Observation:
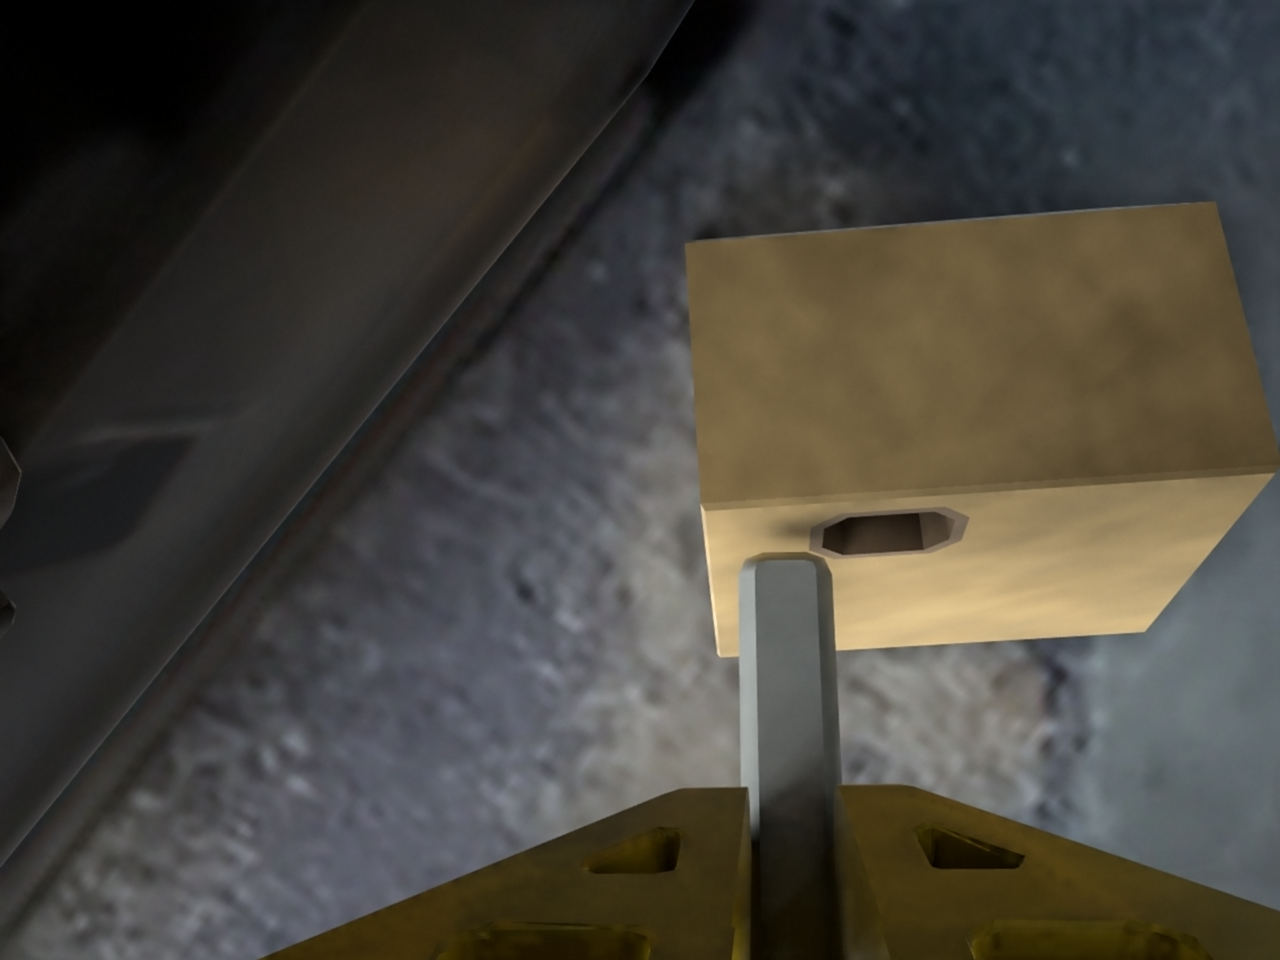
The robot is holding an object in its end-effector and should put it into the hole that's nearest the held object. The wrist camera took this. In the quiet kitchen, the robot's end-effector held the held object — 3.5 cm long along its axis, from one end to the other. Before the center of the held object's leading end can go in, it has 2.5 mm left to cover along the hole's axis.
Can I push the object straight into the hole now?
No. Tilt the object's rear end 3 degrees right and 4 degrees away from the camera, pivoting on its leading end. Shift the object 8.3 mm right and 3.1 mm away from the camera. Then guide it straight in.
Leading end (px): (784, 559)
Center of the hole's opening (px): (887, 534)
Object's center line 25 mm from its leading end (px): (794, 884)
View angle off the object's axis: 66 degrees
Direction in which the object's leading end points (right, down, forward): [0.02, -0.88, 0.47]
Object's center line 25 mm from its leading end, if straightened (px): (812, 888)
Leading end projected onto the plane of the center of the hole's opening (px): (781, 530)
